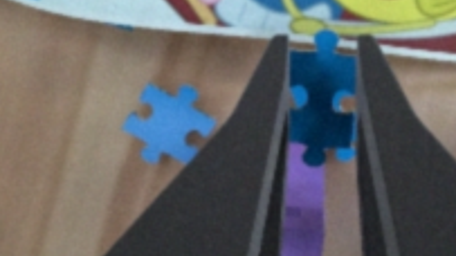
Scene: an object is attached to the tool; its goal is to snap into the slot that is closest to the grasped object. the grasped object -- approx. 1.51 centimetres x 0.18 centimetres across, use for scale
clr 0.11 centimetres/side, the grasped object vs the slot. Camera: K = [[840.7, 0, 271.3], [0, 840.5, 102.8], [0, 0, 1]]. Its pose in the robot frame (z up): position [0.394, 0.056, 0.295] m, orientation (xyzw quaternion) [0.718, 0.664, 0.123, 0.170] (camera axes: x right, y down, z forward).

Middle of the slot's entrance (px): [262, 208]
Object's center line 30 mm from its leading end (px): [327, 29]
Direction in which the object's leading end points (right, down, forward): [-0.09, 0.96, 0.27]
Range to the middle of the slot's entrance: 18.8 cm
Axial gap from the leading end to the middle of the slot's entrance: 12.1 mm
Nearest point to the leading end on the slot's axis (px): [267, 160]
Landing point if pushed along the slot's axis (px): [306, 213]
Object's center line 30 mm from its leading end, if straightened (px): [329, 35]

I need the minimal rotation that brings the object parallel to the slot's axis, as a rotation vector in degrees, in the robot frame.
[2, 8, -1]

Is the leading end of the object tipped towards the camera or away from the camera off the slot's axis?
Towards

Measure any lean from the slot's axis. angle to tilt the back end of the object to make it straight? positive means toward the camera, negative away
+8.5°

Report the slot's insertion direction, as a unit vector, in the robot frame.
[0.98, -0.18, 0.00]
